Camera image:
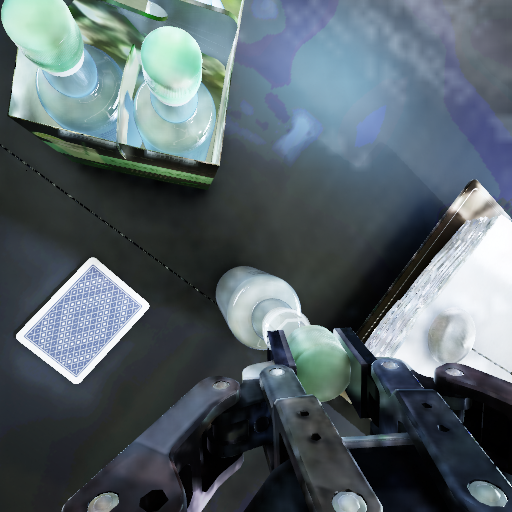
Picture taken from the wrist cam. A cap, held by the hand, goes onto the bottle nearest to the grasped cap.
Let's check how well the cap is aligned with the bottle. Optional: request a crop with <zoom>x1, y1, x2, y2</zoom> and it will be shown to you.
<zoom>250, 290, 360, 400</zoom>
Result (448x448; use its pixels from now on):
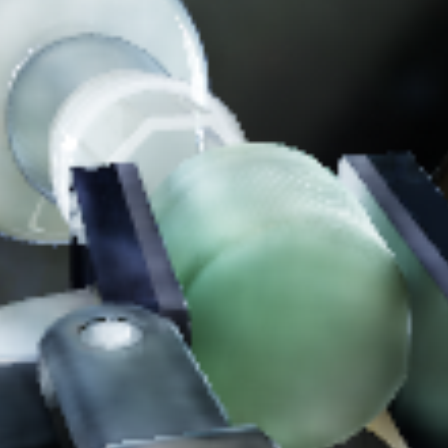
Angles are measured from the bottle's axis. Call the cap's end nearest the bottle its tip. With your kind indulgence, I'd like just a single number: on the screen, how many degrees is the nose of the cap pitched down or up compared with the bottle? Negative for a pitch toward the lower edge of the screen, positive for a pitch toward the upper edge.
+8°
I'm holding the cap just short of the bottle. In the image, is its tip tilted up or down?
Up
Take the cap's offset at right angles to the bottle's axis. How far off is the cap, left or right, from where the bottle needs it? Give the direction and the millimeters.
4 mm right
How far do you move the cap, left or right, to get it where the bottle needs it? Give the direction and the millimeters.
4 mm left
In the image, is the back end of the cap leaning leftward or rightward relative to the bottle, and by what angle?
Leftward, 7°
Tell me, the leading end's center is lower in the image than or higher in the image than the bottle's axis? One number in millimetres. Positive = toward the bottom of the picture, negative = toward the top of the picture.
3
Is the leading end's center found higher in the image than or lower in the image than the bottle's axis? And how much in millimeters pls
Lower, 3 mm
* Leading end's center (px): (245, 251)
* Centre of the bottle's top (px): (181, 199)
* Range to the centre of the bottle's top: 18.0 cm
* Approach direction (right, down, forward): [-0.19, -0.04, 0.98]
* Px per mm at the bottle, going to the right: 8.4
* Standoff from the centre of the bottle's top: 12 mm
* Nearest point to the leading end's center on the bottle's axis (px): (214, 228)
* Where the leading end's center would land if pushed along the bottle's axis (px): (210, 220)
